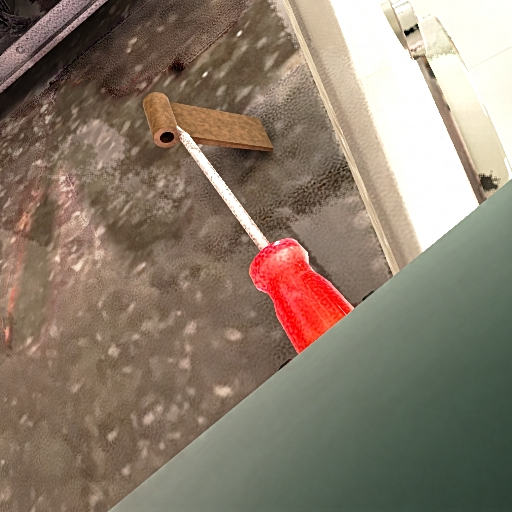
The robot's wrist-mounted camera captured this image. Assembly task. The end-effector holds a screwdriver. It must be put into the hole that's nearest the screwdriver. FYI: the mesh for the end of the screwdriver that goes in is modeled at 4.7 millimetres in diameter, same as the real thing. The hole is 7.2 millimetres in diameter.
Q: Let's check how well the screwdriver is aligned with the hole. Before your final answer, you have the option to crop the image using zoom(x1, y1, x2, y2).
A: zoom(110, 90, 210, 190)
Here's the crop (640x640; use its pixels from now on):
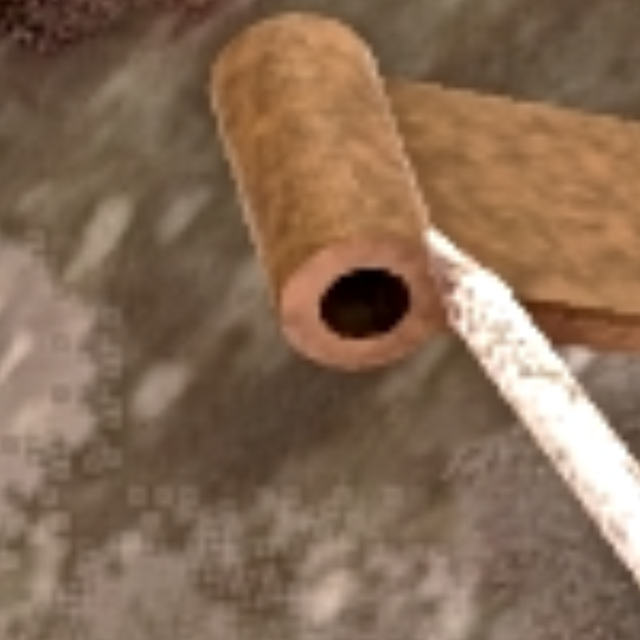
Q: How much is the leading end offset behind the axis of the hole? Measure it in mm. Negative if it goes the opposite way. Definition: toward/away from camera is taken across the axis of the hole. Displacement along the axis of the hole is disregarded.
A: -5.9
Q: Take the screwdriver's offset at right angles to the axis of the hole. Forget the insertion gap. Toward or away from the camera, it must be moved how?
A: Away from the camera
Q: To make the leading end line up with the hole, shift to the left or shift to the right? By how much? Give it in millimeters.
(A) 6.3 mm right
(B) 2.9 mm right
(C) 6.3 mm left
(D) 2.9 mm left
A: C
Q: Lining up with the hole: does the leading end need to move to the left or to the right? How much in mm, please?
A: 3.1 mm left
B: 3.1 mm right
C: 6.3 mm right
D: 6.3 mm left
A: D
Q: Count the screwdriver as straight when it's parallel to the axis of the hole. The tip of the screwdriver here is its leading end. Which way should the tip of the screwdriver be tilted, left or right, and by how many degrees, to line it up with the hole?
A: Right, 12 degrees
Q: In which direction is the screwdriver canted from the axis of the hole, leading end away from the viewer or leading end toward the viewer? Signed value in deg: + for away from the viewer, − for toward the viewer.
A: 3
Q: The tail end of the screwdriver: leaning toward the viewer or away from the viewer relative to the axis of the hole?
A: toward
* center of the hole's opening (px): (365, 304)
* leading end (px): (429, 237)
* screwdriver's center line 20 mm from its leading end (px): (540, 392)
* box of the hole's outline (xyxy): [318, 267, 411, 339]
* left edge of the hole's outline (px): (319, 317)
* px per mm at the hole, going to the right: 12.8
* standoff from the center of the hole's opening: 1.4 mm
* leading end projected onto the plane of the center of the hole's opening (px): (424, 225)
